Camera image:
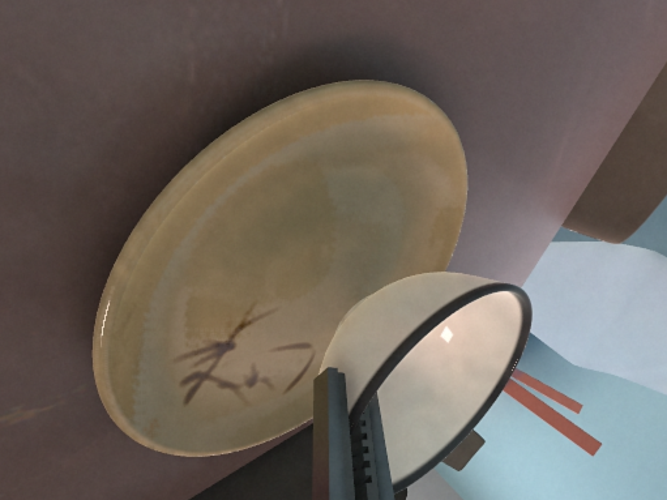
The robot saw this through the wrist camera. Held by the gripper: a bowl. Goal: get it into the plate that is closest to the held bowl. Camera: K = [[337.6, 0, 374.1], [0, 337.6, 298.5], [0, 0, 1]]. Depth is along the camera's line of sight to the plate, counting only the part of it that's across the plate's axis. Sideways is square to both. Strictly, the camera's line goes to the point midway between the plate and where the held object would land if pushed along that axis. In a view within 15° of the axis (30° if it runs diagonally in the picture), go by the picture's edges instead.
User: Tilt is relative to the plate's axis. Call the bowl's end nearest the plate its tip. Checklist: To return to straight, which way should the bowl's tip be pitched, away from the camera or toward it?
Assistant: The tip should be pitched 11.7° toward the camera.
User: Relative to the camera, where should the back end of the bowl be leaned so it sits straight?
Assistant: Away from the camera
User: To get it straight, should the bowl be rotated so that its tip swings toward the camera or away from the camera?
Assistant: Toward the camera
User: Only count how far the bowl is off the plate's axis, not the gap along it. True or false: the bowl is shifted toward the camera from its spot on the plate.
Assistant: False
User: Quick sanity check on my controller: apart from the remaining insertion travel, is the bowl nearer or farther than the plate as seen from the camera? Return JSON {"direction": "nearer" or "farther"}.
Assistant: {"direction": "farther"}
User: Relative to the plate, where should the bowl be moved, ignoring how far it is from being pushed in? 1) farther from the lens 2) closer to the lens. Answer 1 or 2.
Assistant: 2
